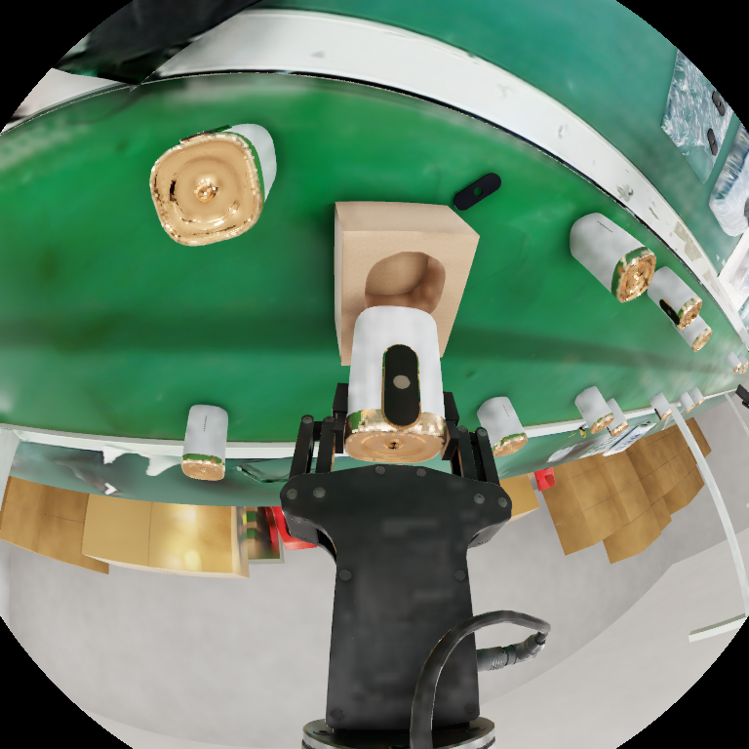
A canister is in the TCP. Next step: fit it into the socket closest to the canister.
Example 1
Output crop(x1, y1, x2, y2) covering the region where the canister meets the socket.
crop(290, 170, 580, 460)
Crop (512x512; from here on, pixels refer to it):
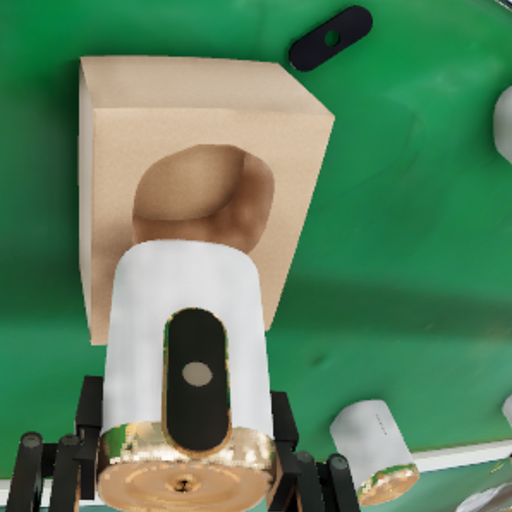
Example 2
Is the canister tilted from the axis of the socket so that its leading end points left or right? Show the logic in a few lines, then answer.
Leading end at (184, 287)
50 mm back along its center line: (183, 416)
If it were straight, that would be at (222, 403)
The difference has a component of 41.7 px left
At about 3.38 px/mm, that's 41.7 / 3.38 = 12.3 mm
Its tail end leans asin(12.3 / 50) = 14° that way, so its leading end points right
Answer: right
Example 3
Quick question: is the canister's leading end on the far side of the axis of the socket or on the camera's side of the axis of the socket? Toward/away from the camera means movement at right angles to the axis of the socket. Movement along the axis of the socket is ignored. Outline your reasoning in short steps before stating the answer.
Leading end at (184, 287), socket at (203, 213)
Gap along the axis ≈ 19.7 mm
Pushed straight in, it lands at (172, 252)
Its miss has a component of 25.4 px away from the camera
Scale that way ≈ 2.09 px/mm
Offset = 25.4 / 2.09 = 12.2 mm
Answer: far side
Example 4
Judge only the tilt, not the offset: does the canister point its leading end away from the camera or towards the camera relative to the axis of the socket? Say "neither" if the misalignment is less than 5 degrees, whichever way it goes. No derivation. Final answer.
neither
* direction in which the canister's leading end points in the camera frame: [0.04, -0.84, 0.54]
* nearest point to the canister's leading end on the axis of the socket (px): (218, 246)
